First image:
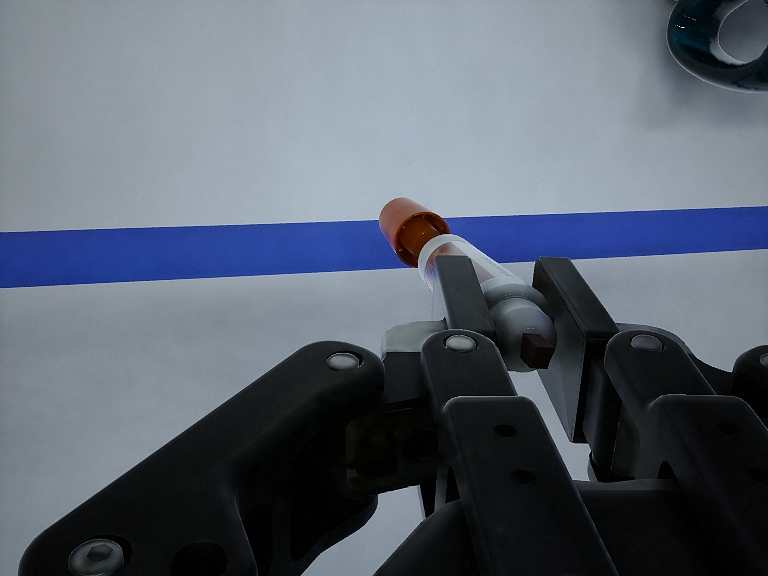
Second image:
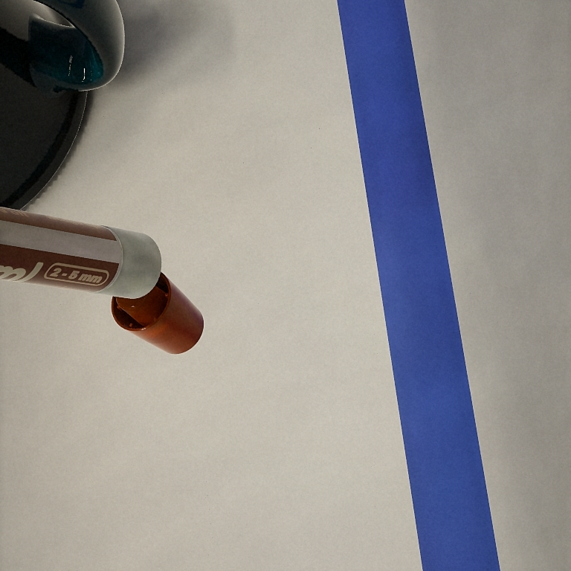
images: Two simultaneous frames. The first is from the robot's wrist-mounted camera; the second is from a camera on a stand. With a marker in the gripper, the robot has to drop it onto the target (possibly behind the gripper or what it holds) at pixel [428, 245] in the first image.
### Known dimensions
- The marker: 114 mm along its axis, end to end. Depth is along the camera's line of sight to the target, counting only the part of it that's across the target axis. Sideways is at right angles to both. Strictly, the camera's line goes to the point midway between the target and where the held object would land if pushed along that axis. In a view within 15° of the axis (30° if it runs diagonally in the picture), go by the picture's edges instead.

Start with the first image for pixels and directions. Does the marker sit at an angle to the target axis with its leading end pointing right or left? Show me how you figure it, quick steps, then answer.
Leading end at (447, 263)
50 mm back along its center line: (476, 292)
If it were straight, that would be at (517, 331)
The difference has a component of 40.6 px left
At about 3.85 px/mm, that's 40.6 / 3.85 = 10.5 mm
Its tail end leans asin(10.5 / 50) = 12° that way, so its leading end points right
=> Right

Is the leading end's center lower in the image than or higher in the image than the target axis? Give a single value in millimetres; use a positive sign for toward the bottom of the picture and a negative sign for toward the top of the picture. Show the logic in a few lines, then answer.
Leading end at (447, 263), target at (428, 245)
Gap along the axis ≈ 4.3 mm
Pushed straight on, it lands at (442, 258)
Its miss has a component of 13.8 px toward the bottom of the picture
Scale that way ≈ 3.12 px/mm
Offset = 13.8 / 3.12 = 4.4 mm
=> +4.4

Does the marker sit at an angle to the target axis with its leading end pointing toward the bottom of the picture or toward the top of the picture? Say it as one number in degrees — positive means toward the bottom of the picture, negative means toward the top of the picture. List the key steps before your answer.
Leading end at (447, 263)
50 mm back along its center line: (476, 292)
If it were straight, that would be at (517, 331)
The difference has a component of 40.7 px toward the top of the picture
At about 3.79 px/mm, that's 40.7 / 3.79 = 10.7 mm
Its tail end leans asin(10.7 / 50) = 12° that way, so its leading end points toward the bottom of the picture
=> +12
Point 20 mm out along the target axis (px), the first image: (452, 268)
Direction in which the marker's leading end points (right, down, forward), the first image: [-0.06, -0.17, 0.98]
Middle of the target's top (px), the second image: (131, 291)
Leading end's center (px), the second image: (135, 265)
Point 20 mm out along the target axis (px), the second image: (93, 263)
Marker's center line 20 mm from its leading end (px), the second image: (86, 257)
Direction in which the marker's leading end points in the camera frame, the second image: [0.55, 0.09, 0.83]
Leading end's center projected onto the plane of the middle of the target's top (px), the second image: (143, 271)
